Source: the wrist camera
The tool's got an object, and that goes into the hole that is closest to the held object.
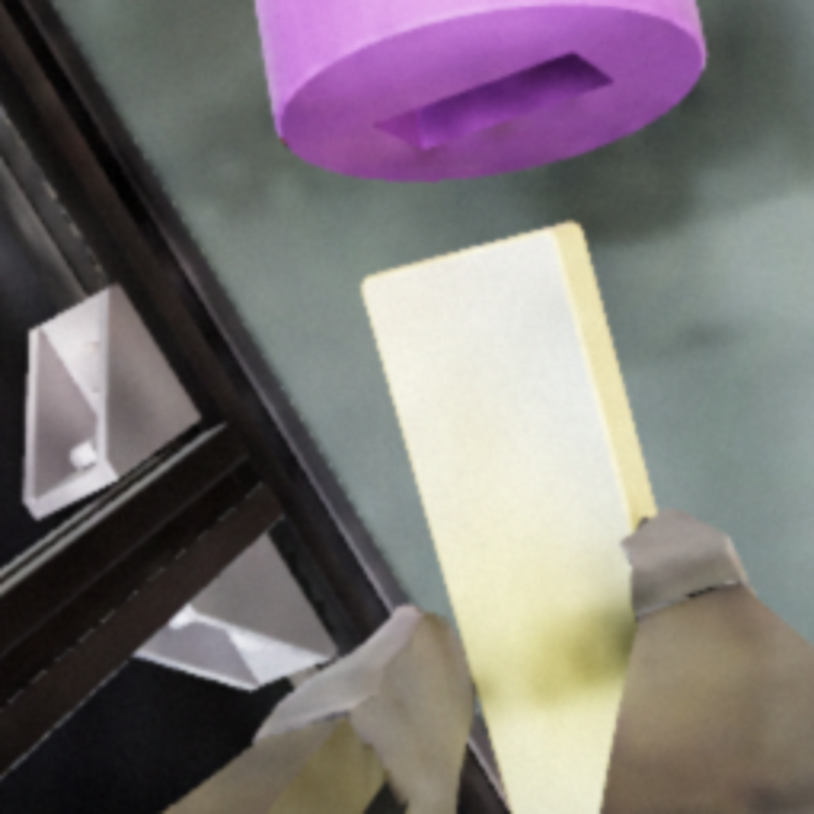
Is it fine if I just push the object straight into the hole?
No. Tilt the object's rear end 5° left and 17° towards the camera, pivoting on its leading end. Twist it 3° counterclockwise, as seen from its rear end. Move the object 6.1 mm right and 2.0 mm towards the camera. Then guide it straight in.

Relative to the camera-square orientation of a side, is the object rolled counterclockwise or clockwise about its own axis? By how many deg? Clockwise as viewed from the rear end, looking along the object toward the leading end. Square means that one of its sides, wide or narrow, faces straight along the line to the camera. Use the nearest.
22° counterclockwise

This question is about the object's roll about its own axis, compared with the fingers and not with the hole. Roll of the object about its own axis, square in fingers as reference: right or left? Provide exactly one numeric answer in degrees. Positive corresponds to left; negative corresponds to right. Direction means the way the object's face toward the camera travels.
6

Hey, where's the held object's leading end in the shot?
(469, 249)

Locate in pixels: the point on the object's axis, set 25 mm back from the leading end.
(524, 448)

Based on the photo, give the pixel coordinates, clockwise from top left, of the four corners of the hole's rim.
(371, 125), (573, 51), (616, 82), (423, 149)

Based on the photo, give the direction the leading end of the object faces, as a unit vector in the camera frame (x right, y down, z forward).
[-0.26, -0.96, -0.14]

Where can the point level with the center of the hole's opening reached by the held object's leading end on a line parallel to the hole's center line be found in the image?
(445, 118)

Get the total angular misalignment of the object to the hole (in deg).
18
